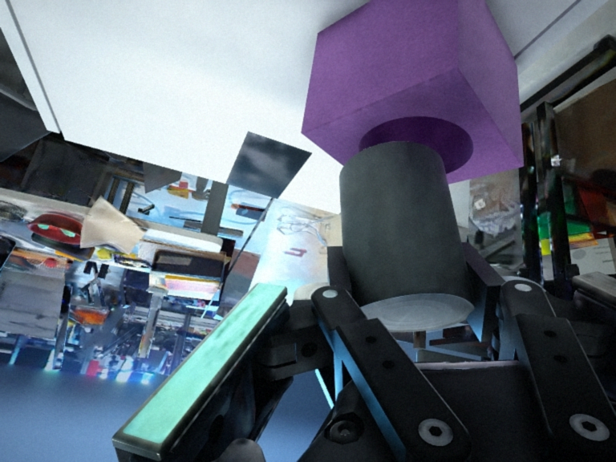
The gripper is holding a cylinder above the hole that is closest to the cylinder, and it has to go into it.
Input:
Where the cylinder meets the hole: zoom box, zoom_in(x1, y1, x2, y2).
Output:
zoom_in(240, 70, 530, 360)
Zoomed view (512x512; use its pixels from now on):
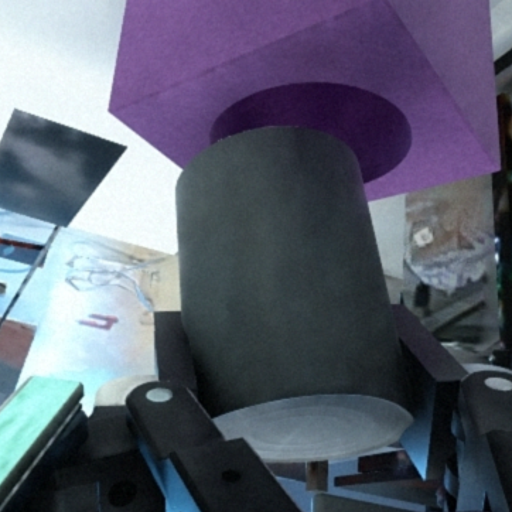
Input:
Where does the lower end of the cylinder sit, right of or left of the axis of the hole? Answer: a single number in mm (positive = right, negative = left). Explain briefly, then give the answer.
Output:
Leading end at (265, 184), hole at (307, 144)
Gap along the axis ≈ 11.5 mm
Pushed straight in, it lands at (268, 144)
Its miss has a component of 39.3 px left
Scale that way ≈ 4.16 px/mm
Offset = 39.3 / 4.16 = 9.4 mm
Answer: -9.4
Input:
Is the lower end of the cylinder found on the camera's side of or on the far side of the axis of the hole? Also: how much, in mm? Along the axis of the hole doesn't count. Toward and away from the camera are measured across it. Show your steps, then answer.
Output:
Leading end at (265, 184), hole at (307, 144)
Gap along the axis ≈ 11.5 mm
Pushed straight in, it lands at (268, 144)
Its miss has a component of 0.9 px away from the camera
Scale that way ≈ 2.29 px/mm
Offset = 0.9 / 2.29 = 0.4 mm
Answer: Far side, 0.4 mm
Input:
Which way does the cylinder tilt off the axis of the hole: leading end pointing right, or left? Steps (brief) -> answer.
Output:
Leading end at (265, 184)
50 mm back along its center line: (292, 377)
If it were straight, that would be at (251, 385)
The difference has a component of 40.9 px right
At about 4.82 px/mm, that's 40.9 / 4.82 = 8.5 mm
Its tail end leans asin(8.5 / 50) = 10° that way, so its leading end points left
Answer: Left
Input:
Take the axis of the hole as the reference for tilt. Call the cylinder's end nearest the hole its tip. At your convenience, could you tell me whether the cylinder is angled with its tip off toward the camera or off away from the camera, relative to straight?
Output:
Away
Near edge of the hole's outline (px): (313, 81)
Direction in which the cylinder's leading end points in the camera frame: [-0.02, -0.87, 0.50]
